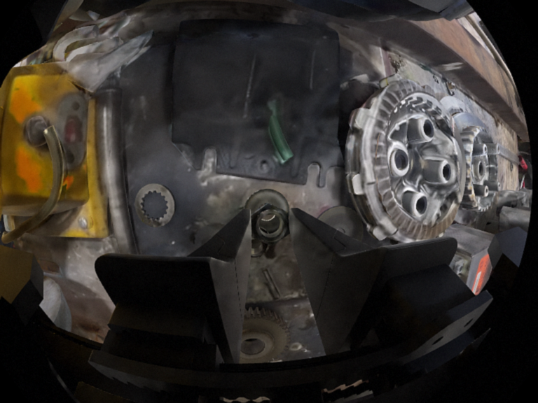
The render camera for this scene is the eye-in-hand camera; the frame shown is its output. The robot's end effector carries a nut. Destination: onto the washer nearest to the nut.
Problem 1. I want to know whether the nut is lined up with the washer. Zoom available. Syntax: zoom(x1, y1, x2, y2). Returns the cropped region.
zoom(210, 160, 320, 270)
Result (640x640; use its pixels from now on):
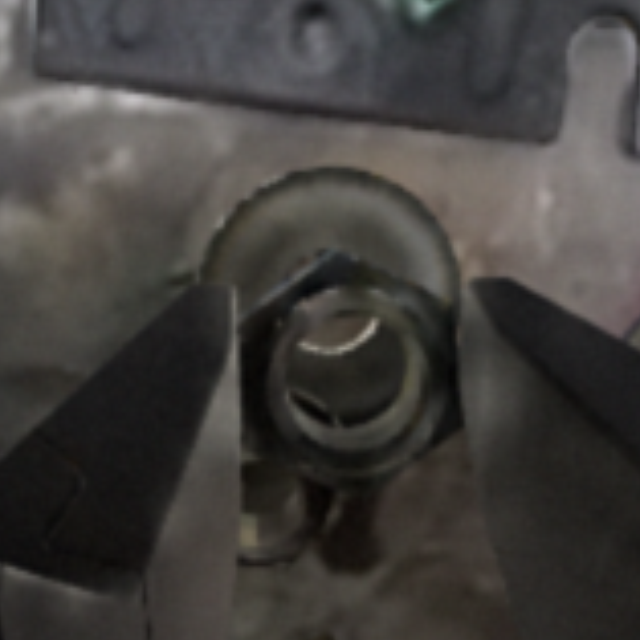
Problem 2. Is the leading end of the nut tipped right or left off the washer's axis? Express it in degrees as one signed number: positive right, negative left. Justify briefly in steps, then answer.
Leading end at (344, 366)
10 mm back along its center line: (353, 384)
If it were straight, that would be at (364, 393)
The difference has a component of 10.6 px left
At about 11.2 px/mm, that's 10.6 / 11.2 = 0.9 mm
Its tail end leans asin(0.9 / 10) = 5° that way, so its leading end points right
So: 5
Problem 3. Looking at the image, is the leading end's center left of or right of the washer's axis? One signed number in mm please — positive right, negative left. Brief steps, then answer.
Leading end at (344, 366), washer at (331, 302)
Gap along the axis ≈ 15.8 mm
Pushed straight on, it lands at (319, 332)
Its miss has a component of 12.8 px left
Scale that way ≈ 9.18 px/mm
Offset = 12.8 / 9.18 = 1.4 mm
So: -1.4
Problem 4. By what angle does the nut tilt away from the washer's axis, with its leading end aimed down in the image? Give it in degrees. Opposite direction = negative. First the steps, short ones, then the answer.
Leading end at (344, 366)
10 mm back along its center line: (353, 384)
If it were straight, that would be at (364, 393)
The difference has a component of 8.9 px up in the image
At about 10.98 px/mm, that's 8.9 / 10.98 = 0.8 mm
Its tail end leans asin(0.8 / 10) = 5° that way, so its leading end points down in the image
So: 5
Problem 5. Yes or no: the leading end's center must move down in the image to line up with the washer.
No
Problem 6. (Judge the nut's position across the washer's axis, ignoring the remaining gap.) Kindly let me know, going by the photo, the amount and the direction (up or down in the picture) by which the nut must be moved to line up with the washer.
Up, 3.2 mm
